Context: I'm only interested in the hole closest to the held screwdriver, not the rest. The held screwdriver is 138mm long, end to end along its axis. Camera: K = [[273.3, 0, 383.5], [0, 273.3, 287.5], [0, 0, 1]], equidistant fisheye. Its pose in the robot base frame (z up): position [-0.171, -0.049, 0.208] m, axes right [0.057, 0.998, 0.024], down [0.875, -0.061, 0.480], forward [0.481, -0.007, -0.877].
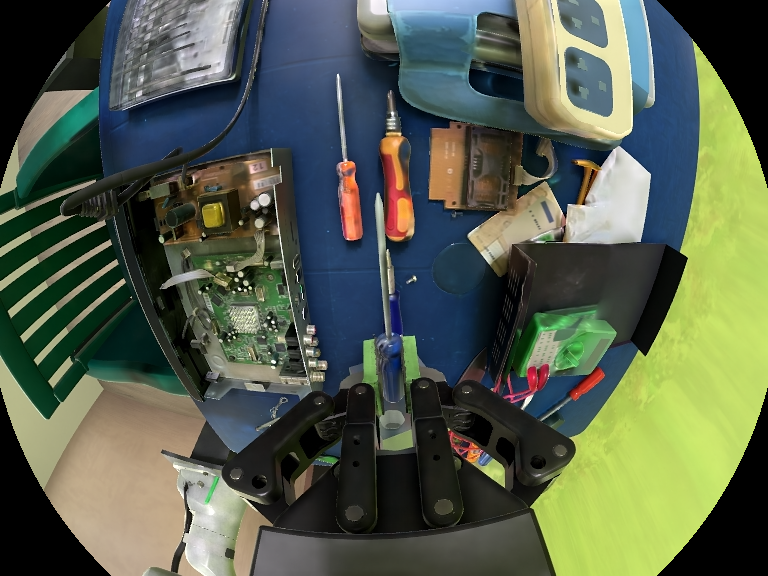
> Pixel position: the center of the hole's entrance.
(392, 419)
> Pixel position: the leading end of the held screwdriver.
(393, 395)
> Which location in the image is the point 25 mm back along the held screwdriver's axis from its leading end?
(391, 375)
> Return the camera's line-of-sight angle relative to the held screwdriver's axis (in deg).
31
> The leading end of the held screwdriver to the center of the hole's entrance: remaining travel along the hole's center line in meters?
0.0323 m
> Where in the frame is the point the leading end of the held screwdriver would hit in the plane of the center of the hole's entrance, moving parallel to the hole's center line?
(394, 419)
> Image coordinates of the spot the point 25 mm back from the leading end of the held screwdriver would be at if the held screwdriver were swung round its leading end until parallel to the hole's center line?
(392, 370)
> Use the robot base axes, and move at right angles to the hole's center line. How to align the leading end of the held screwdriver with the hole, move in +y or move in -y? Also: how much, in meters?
0.0020 m -y
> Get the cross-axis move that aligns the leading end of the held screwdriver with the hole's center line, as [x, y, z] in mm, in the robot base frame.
[0.0, -2.0, -0.8]
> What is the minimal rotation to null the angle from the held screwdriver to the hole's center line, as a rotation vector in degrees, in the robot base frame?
[0, -8, -1]
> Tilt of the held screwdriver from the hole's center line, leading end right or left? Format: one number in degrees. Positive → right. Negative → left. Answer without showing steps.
1
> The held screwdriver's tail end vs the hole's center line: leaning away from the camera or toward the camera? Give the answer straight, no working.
Toward
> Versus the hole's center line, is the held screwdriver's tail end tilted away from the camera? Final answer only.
No
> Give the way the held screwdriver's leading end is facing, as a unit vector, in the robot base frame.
[0.99, 0.01, -0.14]
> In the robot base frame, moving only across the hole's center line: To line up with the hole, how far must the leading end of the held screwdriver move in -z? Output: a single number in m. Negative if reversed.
0.0008
